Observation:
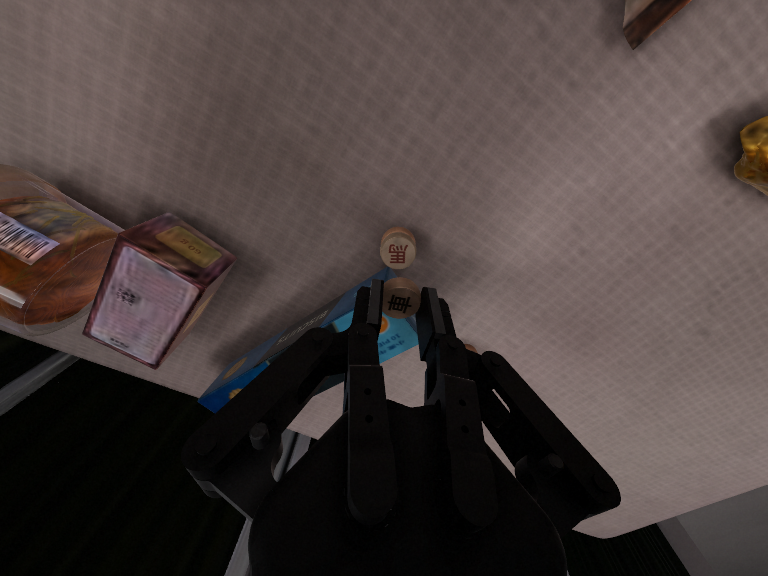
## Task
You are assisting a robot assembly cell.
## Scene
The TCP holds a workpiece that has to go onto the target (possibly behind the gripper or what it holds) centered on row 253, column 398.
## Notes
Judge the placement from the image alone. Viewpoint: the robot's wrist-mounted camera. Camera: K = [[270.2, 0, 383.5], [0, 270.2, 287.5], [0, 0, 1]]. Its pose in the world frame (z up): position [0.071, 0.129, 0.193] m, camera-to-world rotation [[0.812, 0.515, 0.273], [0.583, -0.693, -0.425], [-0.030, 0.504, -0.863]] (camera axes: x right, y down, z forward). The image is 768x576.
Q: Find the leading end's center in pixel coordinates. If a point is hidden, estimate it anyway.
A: (399, 293)
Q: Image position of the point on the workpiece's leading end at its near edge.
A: (398, 276)
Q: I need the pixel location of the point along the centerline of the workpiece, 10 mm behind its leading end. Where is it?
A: (399, 303)
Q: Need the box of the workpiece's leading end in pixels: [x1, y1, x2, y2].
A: [379, 276, 419, 308]
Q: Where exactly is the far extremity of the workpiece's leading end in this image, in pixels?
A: (400, 308)
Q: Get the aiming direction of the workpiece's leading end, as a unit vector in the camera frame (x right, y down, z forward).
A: [0.03, -0.60, 0.80]
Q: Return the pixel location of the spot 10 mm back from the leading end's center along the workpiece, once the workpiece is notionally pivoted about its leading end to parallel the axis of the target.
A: (399, 302)
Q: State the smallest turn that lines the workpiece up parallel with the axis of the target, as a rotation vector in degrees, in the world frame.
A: [-5, -4, 0]
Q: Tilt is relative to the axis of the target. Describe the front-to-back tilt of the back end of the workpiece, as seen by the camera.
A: Leaning away from the camera
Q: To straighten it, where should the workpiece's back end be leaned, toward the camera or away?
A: It should be leaned toward the camera.
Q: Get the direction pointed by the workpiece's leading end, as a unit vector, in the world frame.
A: [-0.07, 0.09, -0.99]
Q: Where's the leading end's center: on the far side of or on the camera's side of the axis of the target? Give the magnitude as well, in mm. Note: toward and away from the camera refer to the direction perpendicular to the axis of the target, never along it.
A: 12.9 mm to the far side
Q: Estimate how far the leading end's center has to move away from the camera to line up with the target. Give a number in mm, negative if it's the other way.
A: -12.9
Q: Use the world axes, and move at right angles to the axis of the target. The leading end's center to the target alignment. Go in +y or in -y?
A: +y
